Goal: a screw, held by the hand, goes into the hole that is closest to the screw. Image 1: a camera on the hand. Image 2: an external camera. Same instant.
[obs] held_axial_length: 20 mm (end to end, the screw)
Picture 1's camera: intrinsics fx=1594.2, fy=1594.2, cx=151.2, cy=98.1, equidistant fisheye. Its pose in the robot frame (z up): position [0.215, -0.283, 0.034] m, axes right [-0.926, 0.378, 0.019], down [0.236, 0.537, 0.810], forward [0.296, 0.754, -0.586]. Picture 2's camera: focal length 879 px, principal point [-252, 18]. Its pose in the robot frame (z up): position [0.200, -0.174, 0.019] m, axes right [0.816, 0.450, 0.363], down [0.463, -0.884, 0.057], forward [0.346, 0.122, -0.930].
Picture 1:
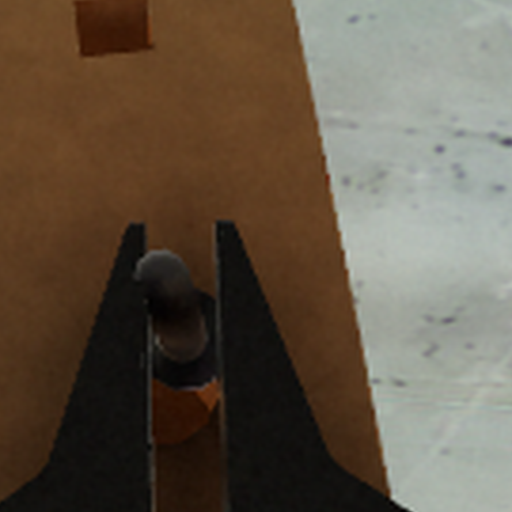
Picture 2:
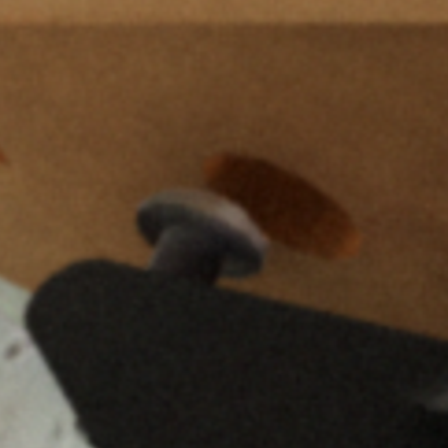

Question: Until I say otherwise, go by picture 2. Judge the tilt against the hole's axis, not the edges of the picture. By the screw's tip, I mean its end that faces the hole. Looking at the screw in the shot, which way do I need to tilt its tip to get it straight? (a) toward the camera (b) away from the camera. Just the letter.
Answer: a
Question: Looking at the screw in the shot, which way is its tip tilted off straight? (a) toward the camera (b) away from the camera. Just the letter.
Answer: b
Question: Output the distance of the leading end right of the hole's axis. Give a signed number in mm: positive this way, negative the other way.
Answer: -3.3
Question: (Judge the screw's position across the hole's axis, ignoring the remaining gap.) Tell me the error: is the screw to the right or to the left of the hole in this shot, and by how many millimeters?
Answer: To the left, 3.3 millimeters
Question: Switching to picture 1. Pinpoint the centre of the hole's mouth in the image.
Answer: [155, 384]
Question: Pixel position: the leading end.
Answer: [183, 343]
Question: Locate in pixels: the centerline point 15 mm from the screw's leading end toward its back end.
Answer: [179, 298]
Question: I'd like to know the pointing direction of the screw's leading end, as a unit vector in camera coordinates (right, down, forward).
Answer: [0.04, 0.39, 0.92]
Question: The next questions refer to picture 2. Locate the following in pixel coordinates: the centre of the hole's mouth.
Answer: [277, 206]
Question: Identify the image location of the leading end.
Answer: [208, 214]
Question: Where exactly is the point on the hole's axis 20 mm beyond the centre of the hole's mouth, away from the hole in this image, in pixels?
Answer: [122, 406]
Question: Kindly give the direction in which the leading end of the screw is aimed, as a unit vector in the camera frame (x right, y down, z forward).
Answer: [0.60, -0.67, 0.43]
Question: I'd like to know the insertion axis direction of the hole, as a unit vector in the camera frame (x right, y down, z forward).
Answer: [0.70, -0.67, 0.23]
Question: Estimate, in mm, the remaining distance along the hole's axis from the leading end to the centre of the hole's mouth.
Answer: 4.1 mm
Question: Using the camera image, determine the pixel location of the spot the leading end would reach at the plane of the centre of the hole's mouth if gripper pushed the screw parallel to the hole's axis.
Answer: [239, 176]
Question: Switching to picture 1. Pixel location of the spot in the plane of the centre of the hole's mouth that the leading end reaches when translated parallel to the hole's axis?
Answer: [184, 363]
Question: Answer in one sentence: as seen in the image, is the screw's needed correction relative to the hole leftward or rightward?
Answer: Its needed correction is leftward.
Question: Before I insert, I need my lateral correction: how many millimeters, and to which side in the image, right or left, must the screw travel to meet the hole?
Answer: 2.7 mm, left
